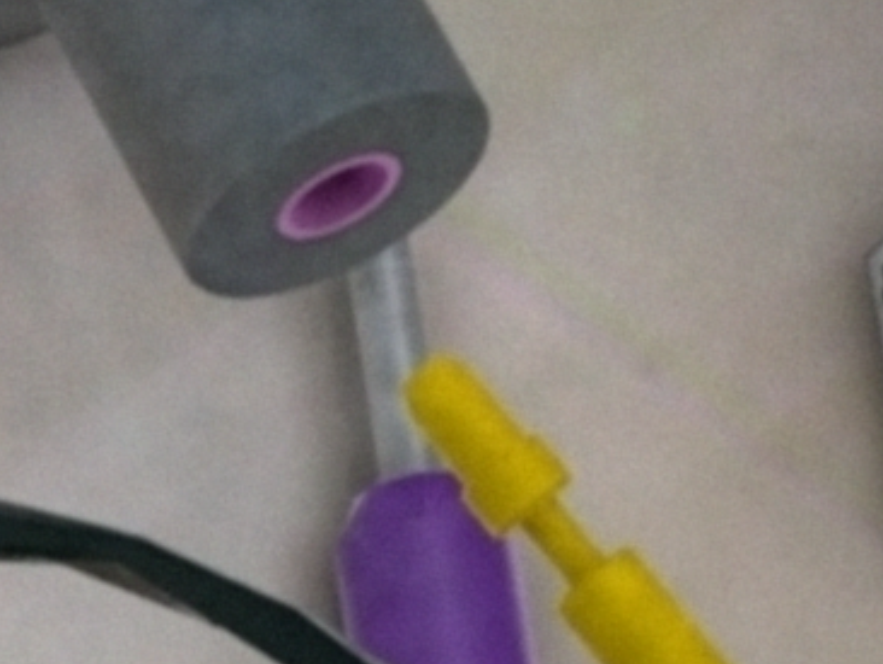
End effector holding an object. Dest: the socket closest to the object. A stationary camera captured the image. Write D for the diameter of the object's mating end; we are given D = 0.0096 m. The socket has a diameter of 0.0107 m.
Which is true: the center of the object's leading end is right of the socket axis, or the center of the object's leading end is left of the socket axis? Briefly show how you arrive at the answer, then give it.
Leading end at [421, 369], socket at [339, 196]
Gap along the axis ≈ 20.6 mm
Pushed straight in, it lands at [325, 198]
Its miss has a component of 13.1 px left
Scale that way ≈ 10.3 px/mm
Offset = 13.1 / 10.3 = 1.3 mm
Final answer: left
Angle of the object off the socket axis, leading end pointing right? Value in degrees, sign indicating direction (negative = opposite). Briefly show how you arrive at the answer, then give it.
Leading end at [421, 369]
30 mm back along its center line: [620, 610]
If it were straight, that would be at [564, 626]
The difference has a component of 56.7 px right
At about 10.55 px/mm, that's 56.7 / 10.55 = 5.4 mm
Its back end leans asin(5.4 / 30) = 10° that way, so its leading end points left
Final answer: -10
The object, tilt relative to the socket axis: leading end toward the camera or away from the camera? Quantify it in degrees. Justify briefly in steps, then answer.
If it were straight, the object would be seen about 67° from end-on
It's seen about 84° from end-on
Its back end leans 84 - 67 = 17° away from the camera, so its leading end points toward the camera
Final answer: toward, 17°
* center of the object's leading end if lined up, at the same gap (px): [434, 367]
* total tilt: 20°
